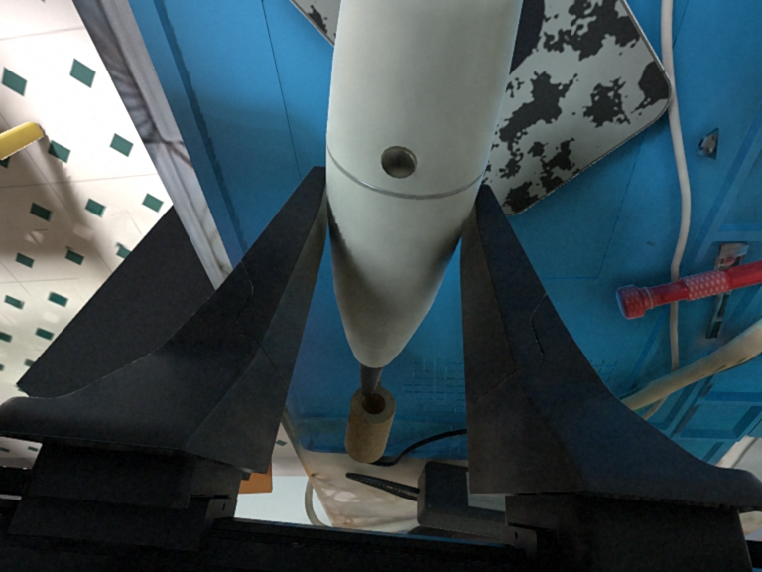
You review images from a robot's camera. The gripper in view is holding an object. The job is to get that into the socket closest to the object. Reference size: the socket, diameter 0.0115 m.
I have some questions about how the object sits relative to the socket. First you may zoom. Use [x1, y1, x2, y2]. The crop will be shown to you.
[330, 330, 460, 460]
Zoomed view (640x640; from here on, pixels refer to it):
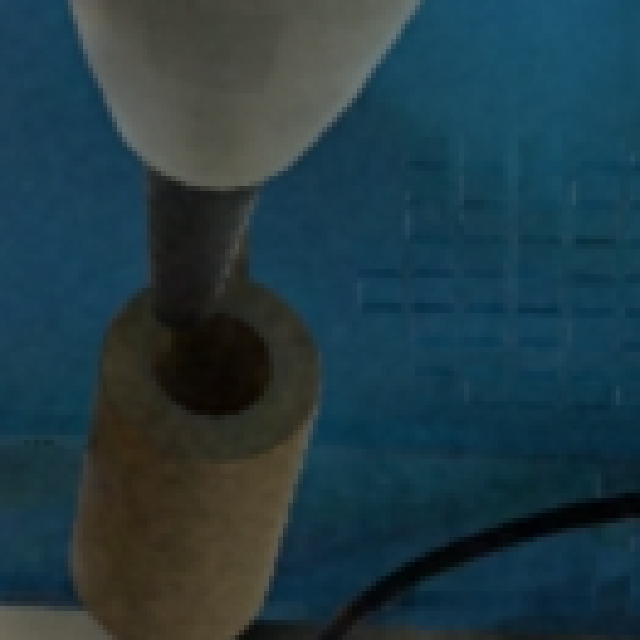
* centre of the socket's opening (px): [212, 363]
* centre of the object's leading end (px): [182, 300]
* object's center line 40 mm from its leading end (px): [216, 95]
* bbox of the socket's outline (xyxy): [151, 310, 272, 417]
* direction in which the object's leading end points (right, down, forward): [-0.09, 0.60, 0.79]
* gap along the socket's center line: 4 mm
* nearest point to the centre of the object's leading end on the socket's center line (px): [217, 340]
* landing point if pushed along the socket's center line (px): [178, 323]
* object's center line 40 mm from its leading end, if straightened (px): [235, 18]
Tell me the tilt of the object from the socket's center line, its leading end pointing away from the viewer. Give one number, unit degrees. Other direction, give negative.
11
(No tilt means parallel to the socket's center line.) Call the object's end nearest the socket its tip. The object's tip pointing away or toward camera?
away
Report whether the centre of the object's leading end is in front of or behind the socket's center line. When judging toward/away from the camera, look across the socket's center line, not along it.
behind
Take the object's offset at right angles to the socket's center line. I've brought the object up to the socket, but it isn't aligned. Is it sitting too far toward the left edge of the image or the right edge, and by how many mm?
The left edge, 4 mm
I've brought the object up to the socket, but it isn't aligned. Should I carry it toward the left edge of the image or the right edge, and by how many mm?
The right edge, 4 mm
